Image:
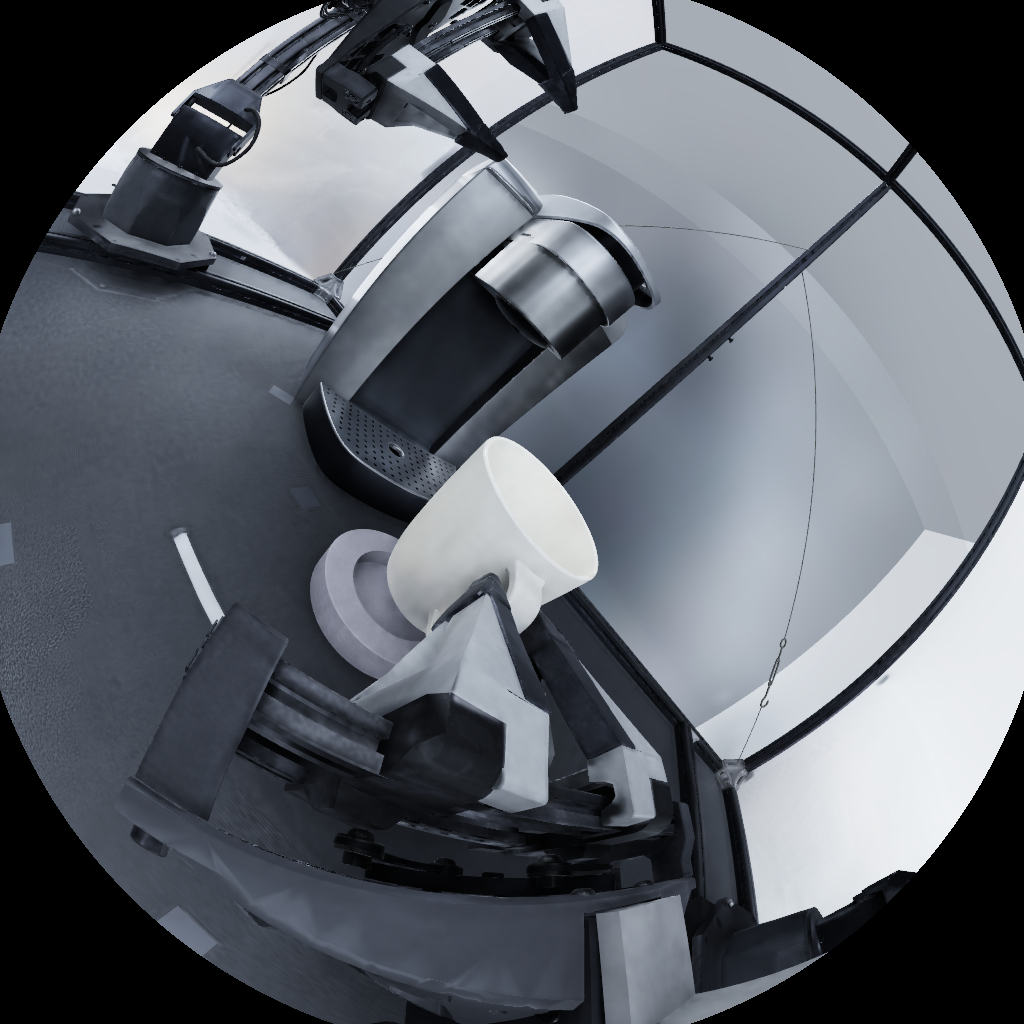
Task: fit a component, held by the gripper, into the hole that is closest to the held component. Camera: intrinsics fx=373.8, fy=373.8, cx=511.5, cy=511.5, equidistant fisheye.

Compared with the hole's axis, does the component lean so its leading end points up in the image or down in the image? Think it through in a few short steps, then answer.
Leading end at (429, 590)
50 mm back along its center line: (490, 545)
If it were straight, that would be at (490, 537)
The difference has a component of 6.2 px down in the image
At about 1.98 px/mm, that's 6.2 / 1.98 = 3.1 mm
Its rear end leans asin(3.1 / 50) = 4° that way, so its leading end points up in the image
So: Up
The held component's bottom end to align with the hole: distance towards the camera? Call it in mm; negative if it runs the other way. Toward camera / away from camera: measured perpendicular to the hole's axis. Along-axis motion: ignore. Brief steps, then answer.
Leading end at (429, 590), hole at (398, 593)
Gap along the axis ≈ 33.1 mm
Pushed straight in, it lands at (397, 618)
Its miss has a component of 18.0 px closer to the camera
Scale that way ≈ 0.99 px/mm
Offset = 18.0 / 0.99 = 18.2 mm
So: -18.2
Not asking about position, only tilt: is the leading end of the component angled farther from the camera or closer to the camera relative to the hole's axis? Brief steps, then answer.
If it were straight, the component would be seen about 55° from end-on
It's seen about 49° from end-on
Its rear end leans 55 - 49 = 6° closer to the camera, so its leading end points farther from the camera
So: Farther
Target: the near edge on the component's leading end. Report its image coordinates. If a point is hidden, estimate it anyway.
(402, 616)
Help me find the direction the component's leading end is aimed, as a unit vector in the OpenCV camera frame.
[-0.73, 0.56, 0.41]
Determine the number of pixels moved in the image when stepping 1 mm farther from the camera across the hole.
0.9
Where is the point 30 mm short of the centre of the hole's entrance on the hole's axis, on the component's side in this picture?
(426, 568)
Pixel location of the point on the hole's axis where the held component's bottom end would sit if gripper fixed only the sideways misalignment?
(429, 565)
